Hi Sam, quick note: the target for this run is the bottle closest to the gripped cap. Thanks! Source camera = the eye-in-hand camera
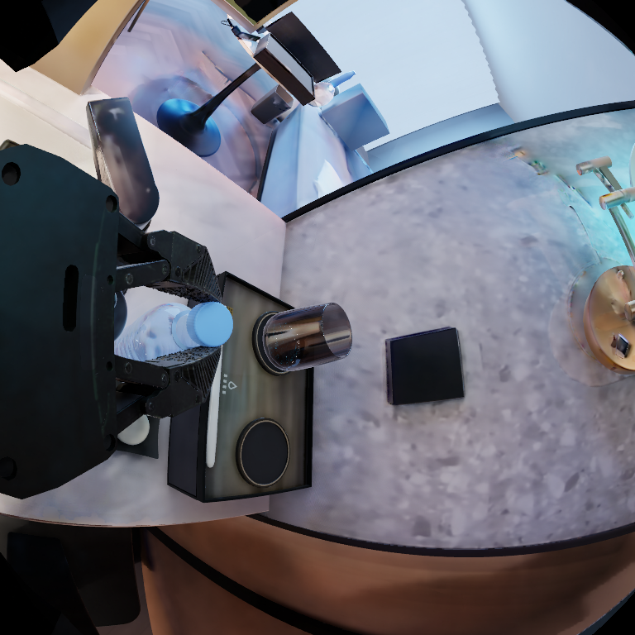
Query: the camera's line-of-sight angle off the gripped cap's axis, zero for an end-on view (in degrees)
25 deg
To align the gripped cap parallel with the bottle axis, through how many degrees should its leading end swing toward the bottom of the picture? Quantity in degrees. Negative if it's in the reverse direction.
+8
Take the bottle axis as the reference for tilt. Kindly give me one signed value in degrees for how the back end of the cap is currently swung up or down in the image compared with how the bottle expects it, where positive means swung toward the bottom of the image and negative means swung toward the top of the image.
+8°
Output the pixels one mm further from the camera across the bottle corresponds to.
1.1
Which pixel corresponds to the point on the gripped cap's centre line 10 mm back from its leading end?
(212, 324)
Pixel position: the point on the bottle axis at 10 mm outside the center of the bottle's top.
(204, 325)
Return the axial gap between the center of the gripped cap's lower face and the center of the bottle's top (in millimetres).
12.9 mm
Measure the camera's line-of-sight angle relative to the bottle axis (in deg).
33 deg
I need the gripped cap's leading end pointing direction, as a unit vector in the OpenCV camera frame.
[-0.74, 0.02, 0.67]
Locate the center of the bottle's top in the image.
(196, 328)
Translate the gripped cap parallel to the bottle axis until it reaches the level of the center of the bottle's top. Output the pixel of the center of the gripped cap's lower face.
(196, 327)
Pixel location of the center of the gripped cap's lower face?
(205, 324)
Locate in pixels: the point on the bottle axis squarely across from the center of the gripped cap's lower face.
(206, 324)
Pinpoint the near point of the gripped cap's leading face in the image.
(186, 330)
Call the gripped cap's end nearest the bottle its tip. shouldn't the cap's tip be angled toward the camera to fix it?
yes
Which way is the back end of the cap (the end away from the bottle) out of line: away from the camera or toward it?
Toward it
